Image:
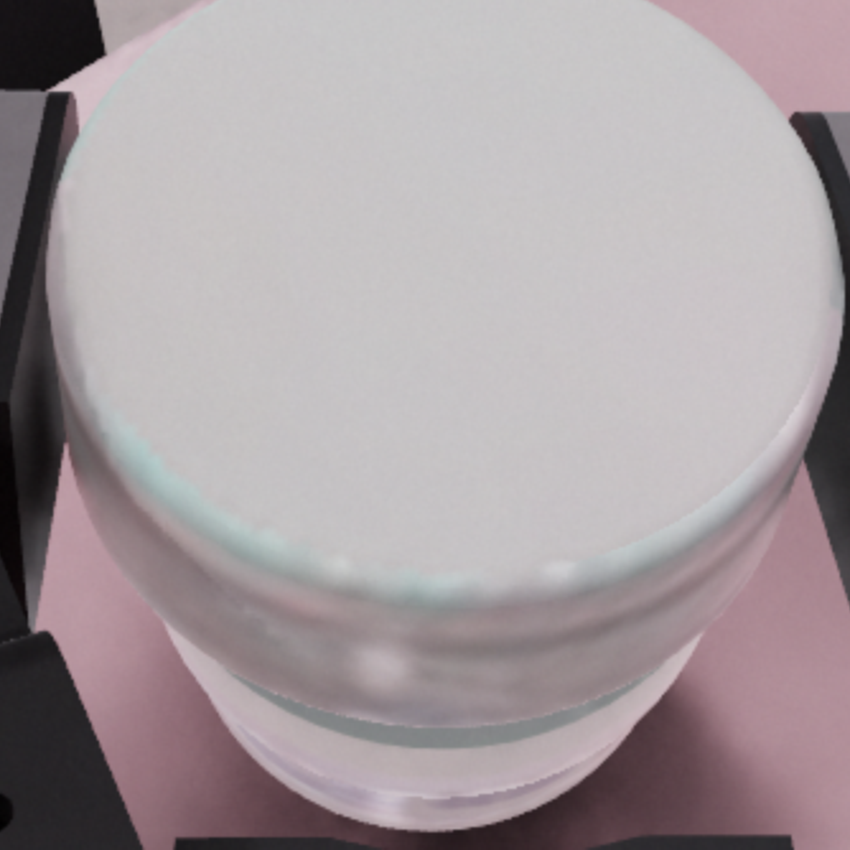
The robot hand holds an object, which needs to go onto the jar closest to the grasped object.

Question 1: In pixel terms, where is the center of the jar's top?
(441, 424)

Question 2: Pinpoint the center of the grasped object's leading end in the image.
(434, 384)

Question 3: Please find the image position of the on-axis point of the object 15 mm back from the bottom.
(446, 270)

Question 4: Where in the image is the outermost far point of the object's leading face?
(453, 104)

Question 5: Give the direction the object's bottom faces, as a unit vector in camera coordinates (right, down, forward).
[-0.07, 0.63, 0.77]

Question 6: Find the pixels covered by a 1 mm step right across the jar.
12.5

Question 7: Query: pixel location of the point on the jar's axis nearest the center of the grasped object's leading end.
(444, 382)

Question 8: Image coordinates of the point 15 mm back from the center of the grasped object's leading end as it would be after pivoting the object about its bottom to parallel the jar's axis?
(439, 305)

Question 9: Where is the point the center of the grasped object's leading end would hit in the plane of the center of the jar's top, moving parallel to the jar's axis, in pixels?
(431, 426)

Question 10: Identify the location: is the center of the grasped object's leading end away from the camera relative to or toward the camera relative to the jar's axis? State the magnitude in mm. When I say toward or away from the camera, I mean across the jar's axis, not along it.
toward, 0.2 mm

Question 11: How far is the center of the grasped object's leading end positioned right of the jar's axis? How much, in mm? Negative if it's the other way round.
-0.7

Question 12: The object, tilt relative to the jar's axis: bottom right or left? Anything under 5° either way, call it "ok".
ok

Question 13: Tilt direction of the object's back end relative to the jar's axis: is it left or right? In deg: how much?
right, 1°

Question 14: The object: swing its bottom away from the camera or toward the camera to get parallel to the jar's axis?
away

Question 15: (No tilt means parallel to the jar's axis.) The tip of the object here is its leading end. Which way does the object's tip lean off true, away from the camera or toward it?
Toward

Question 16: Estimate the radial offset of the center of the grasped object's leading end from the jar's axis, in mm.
0.8 mm
